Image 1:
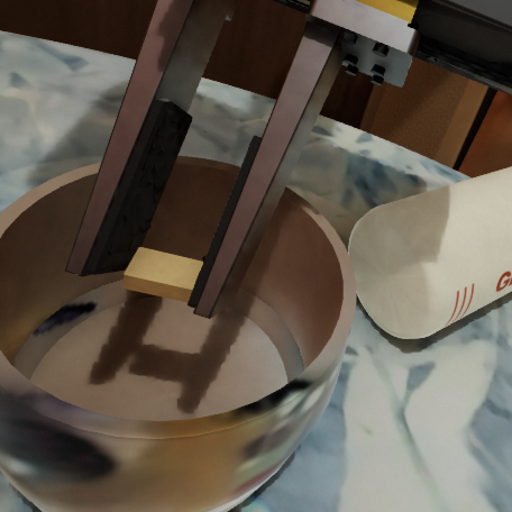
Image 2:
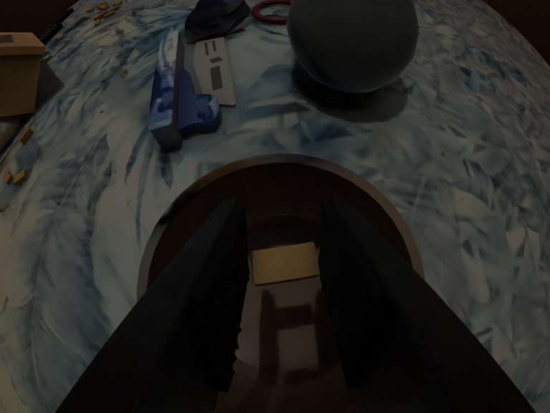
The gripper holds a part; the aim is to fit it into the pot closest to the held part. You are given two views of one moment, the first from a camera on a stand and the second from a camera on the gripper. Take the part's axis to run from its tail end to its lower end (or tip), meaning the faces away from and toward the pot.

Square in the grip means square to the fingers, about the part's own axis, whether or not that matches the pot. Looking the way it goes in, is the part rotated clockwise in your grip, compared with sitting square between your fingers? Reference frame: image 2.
No
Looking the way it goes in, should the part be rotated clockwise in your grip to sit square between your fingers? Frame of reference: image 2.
Yes
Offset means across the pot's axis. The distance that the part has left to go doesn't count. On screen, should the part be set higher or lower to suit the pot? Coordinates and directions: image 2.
lower
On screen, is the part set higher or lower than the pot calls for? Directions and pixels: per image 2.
higher
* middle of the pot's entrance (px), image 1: (185,267)
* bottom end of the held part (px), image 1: (168,282)
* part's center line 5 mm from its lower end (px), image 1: (170,270)
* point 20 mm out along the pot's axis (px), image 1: (193,216)
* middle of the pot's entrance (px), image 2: (280,290)
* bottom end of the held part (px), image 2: (284,266)
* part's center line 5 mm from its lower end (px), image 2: (284,263)
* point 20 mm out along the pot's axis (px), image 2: (280,283)
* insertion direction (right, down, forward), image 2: [0.03, 0.38, 0.93]
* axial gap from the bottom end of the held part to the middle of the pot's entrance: 1 mm
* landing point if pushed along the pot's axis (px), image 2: (284,266)
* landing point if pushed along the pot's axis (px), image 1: (168,284)
